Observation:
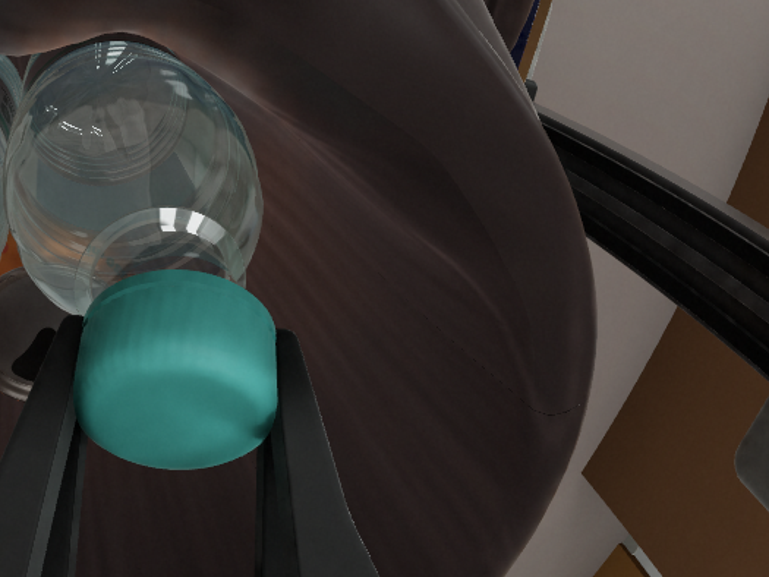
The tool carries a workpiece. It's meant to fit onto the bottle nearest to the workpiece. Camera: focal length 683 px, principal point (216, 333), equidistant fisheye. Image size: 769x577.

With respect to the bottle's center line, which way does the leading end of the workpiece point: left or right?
Right
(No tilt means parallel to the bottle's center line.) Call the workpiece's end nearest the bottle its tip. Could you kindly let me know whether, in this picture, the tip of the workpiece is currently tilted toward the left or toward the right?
The tip is tilted toward the right.
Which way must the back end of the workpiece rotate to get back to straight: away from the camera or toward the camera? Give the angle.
Toward the camera, 13°
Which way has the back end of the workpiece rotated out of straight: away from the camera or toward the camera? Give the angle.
Away from the camera, 13°
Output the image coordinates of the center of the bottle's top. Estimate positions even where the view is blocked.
(161, 289)
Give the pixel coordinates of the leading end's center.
(178, 338)
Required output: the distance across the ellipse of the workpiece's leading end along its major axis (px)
194 px
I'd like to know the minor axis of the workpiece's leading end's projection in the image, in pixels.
126 px
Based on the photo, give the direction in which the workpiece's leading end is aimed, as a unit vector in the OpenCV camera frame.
[0.01, -0.76, 0.65]
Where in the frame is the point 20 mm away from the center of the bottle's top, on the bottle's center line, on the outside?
(180, 350)
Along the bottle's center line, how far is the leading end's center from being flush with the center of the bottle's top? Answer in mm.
17.1 mm
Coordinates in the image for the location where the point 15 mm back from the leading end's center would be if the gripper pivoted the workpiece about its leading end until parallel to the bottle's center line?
(196, 394)
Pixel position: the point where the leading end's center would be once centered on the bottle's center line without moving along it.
(177, 340)
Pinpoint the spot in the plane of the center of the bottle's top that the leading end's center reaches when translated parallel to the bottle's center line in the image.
(162, 288)
